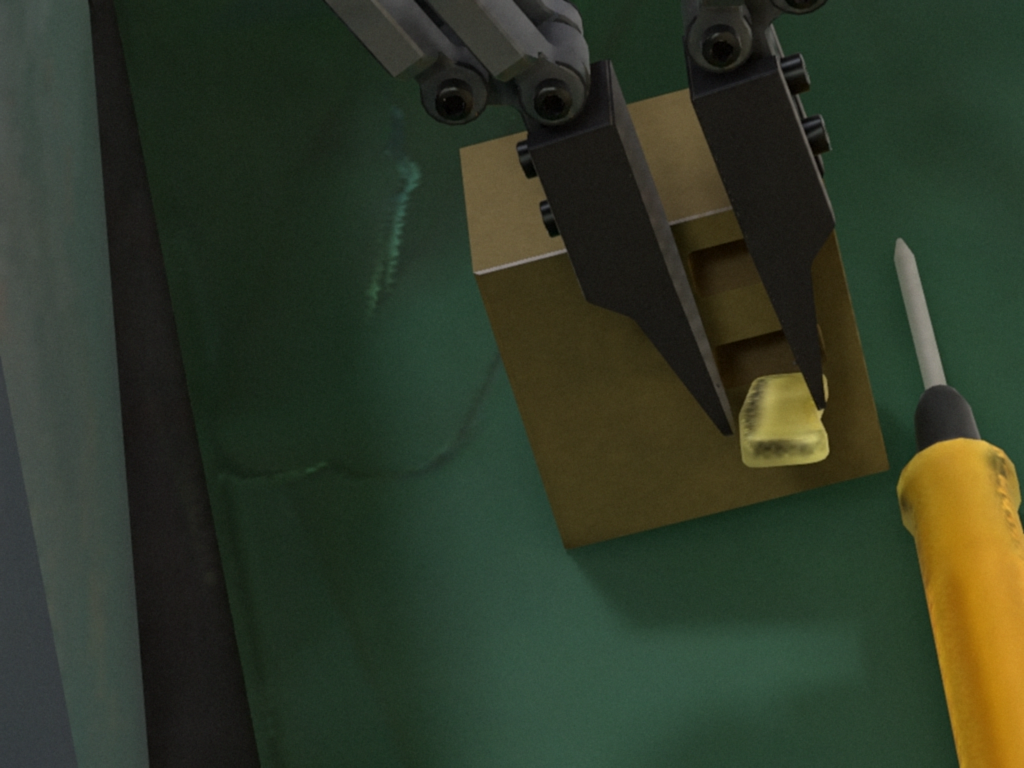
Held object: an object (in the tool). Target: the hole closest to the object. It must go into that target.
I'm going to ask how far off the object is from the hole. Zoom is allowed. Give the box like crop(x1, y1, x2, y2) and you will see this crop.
crop(590, 210, 980, 600)
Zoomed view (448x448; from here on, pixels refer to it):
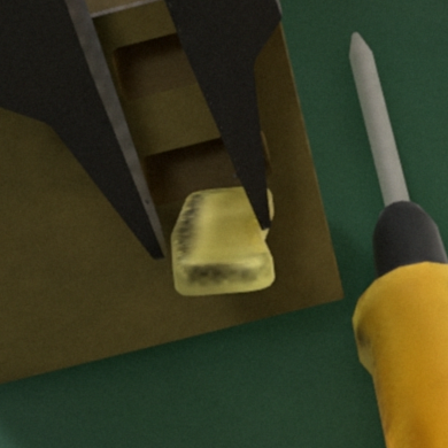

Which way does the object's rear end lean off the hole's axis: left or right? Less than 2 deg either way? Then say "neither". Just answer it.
left

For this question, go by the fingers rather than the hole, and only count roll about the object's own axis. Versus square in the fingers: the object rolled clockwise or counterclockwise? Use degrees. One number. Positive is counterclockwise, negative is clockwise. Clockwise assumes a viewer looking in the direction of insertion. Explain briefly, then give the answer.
Across its leading end, its midline runs from (191, 204) to (267, 196)
Square in the fingers, that would run from (192, 211) to (266, 189)
So it's rolled about 11° clockwise
So: -11

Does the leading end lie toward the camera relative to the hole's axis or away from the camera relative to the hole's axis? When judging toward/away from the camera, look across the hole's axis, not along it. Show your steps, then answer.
Leading end at (229, 200), hole at (206, 167)
Gap along the axis ≈ 10.4 mm
Pushed straight in, it lands at (217, 155)
Its miss has a component of 8.6 px toward the camera
Scale that way ≈ 5.77 px/mm
Offset = 8.6 / 5.77 = 1.5 mm
So: toward

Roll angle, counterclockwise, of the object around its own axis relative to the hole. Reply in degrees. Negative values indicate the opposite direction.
-6

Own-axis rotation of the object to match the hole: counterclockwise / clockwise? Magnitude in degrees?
counterclockwise, 6 deg

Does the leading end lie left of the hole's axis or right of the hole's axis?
right

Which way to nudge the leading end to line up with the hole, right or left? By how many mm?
left, 1.8 mm

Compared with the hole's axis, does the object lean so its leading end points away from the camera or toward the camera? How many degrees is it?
away, 23 deg

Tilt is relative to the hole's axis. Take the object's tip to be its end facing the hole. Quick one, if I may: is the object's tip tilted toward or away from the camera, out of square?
Away
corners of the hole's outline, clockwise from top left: (138, 157), (262, 126), (274, 176), (152, 207)
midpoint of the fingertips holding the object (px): (211, 239)
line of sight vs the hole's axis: 37 deg
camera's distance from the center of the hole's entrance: 43.4 cm
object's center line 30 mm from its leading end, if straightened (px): (266, 340)
